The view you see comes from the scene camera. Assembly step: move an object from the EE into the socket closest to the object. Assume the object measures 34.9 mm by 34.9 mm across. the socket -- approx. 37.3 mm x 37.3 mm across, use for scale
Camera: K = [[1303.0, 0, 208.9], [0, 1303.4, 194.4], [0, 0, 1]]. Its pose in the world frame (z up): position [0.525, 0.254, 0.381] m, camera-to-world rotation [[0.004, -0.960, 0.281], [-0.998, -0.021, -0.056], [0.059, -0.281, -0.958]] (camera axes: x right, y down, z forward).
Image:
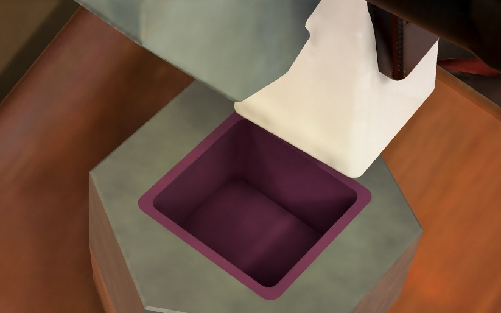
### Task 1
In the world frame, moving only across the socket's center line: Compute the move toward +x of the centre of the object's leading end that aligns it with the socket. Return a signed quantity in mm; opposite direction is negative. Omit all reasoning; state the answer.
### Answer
-9.7

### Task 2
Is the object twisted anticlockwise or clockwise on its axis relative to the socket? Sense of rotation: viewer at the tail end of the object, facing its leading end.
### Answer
Anticlockwise

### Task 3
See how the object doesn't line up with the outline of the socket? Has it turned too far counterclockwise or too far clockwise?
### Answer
counterclockwise

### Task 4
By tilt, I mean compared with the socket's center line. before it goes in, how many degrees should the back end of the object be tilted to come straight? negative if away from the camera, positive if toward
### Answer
-2°

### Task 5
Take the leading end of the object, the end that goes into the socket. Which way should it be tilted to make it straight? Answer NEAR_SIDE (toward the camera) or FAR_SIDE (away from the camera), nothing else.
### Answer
NEAR_SIDE

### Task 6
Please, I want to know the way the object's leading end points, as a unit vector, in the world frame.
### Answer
[-0.33, -0.07, -0.94]

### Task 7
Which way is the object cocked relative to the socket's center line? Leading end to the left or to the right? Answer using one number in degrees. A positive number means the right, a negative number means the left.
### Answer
5

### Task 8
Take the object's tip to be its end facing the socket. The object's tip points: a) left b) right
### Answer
b

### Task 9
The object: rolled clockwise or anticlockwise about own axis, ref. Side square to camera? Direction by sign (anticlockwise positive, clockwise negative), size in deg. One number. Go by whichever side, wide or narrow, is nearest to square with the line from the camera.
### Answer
-29

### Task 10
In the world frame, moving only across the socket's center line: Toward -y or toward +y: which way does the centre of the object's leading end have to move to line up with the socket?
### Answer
+y

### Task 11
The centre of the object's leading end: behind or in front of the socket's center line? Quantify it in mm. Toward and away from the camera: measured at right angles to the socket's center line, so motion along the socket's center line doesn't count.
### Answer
Behind, 13.6 mm

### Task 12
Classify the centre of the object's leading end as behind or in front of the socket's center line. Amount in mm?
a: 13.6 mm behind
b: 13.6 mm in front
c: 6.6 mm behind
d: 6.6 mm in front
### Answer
a

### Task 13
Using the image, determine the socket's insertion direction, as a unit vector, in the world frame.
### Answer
[-0.34, 0.02, -0.94]
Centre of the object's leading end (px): [334, 99]
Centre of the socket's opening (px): [256, 199]
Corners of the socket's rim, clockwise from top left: [148, 203], [243, 116], [361, 195], [269, 291]
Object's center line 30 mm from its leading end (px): [343, 10]
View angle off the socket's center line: 37°
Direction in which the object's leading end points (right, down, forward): [0.01, 0.58, 0.81]
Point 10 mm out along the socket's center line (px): [260, 174]
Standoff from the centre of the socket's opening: 26.0 mm
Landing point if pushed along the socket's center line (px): [318, 167]
